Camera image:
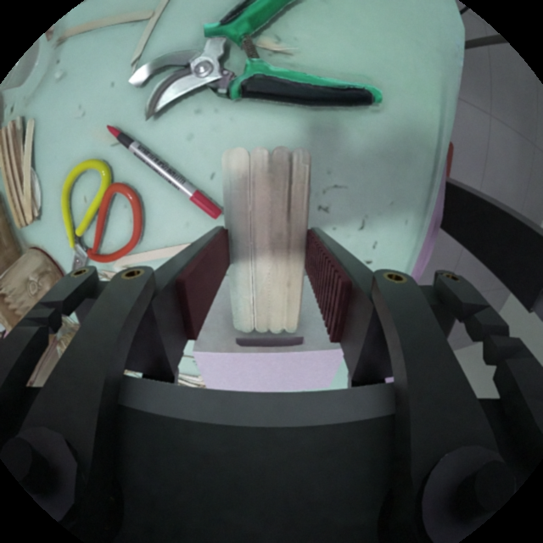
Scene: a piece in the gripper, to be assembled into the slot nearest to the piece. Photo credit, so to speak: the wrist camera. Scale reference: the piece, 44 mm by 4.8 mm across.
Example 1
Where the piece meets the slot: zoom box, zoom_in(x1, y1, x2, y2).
zoom_in(120, 140, 410, 430)
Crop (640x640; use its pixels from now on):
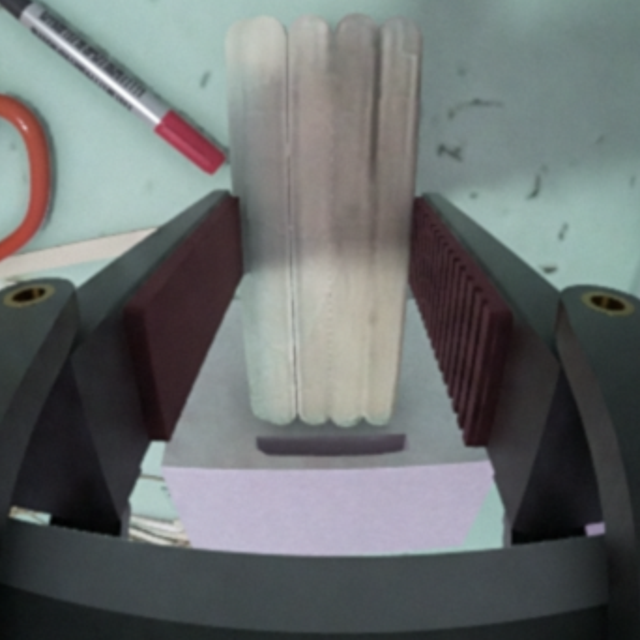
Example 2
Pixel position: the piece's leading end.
[323, 421]
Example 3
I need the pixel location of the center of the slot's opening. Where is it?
[332, 446]
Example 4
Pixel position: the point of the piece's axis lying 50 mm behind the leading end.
[323, 275]
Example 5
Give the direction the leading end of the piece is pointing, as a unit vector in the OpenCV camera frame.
[-0.01, 0.89, 0.46]
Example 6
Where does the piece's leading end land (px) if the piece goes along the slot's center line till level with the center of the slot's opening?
[323, 428]
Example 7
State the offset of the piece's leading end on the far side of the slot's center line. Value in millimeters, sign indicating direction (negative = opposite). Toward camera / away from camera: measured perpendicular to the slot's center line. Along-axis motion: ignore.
+7.1
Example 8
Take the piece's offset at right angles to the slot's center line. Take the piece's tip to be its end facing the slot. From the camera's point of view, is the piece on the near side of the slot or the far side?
The far side.
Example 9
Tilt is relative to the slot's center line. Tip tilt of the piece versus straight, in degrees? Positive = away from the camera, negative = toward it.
-7°
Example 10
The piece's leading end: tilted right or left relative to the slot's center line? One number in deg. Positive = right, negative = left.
+1
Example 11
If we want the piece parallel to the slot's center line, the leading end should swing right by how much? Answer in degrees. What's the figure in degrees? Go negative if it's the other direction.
-1
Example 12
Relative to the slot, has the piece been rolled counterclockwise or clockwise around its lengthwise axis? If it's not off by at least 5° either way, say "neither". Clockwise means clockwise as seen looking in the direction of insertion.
neither
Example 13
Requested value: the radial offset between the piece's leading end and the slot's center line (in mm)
7.7 mm
